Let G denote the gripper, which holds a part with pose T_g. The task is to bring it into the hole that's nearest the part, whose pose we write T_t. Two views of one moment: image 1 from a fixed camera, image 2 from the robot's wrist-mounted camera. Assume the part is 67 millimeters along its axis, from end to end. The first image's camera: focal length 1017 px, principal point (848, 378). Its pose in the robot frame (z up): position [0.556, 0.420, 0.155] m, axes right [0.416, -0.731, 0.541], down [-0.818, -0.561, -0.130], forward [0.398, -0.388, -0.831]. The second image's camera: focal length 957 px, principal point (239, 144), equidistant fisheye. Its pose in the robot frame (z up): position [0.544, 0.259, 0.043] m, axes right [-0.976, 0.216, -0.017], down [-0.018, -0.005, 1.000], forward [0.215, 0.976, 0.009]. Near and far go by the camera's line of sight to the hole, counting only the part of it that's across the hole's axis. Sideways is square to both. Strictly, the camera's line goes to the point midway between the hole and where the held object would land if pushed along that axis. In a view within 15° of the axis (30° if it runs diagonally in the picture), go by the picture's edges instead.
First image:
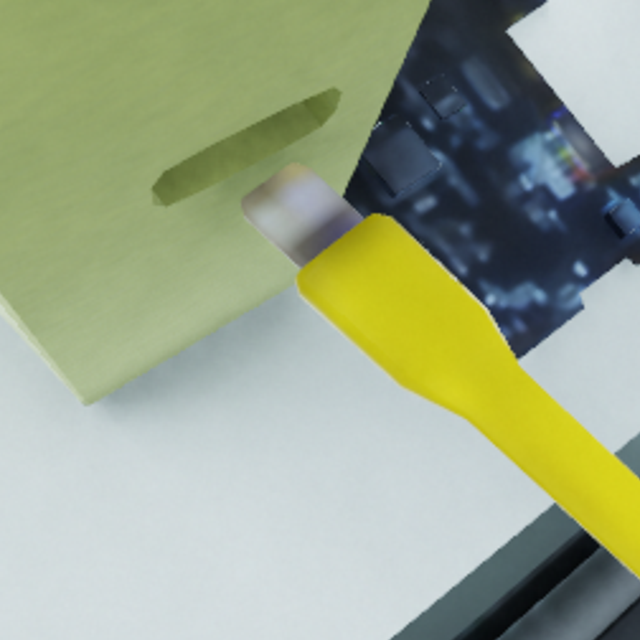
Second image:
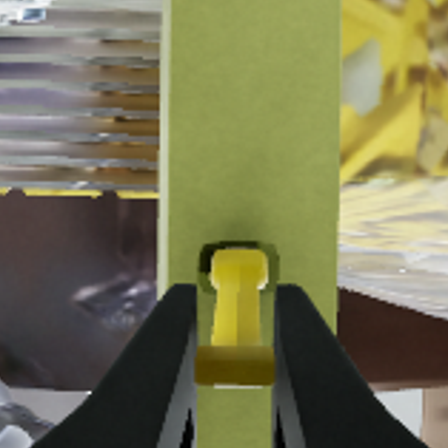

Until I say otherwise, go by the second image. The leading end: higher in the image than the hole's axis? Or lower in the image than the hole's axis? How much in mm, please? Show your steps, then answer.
Leading end at (239, 252), hole at (238, 268)
Gap along the axis ≈ 2.1 mm
Pushed straight in, it lands at (238, 250)
Its miss has a component of 17.9 px toward the top of the picture
Scale that way ≈ 5.24 px/mm
Offset = 17.9 / 5.24 = 3.4 mm
Answer: higher, 3.4 mm

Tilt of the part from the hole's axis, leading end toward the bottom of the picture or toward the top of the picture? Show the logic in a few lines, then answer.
Leading end at (239, 252)
50 mm back along its center line: (236, 332)
If it were straight, that would be at (284, 297)
The difference has a component of 34.4 px toward the bottom of the picture
At about 7.26 px/mm, that's 34.4 / 7.26 = 4.7 mm
Its rear end leans asin(4.7 / 50) = 5° that way, so its leading end points toward the top of the picture
Answer: up

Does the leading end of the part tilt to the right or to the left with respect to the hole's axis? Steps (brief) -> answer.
Leading end at (239, 252)
50 mm back along its center line: (236, 332)
If it were straight, that would be at (284, 297)
The difference has a component of 47.3 px to the left
At about 7.4 px/mm, that's 47.3 / 7.4 = 6.4 mm
Its rear end leans asin(6.4 / 50) = 7° that way, so its leading end points to the right
Answer: right
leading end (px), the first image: (267, 182)
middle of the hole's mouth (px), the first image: (249, 147)
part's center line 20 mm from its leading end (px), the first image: (457, 359)
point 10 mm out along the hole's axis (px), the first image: (337, 255)
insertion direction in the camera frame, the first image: [-0.55, -0.80, -0.23]
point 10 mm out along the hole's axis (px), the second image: (245, 276)
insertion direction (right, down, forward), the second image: [-0.12, -0.01, 0.99]
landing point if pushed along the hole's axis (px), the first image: (249, 160)
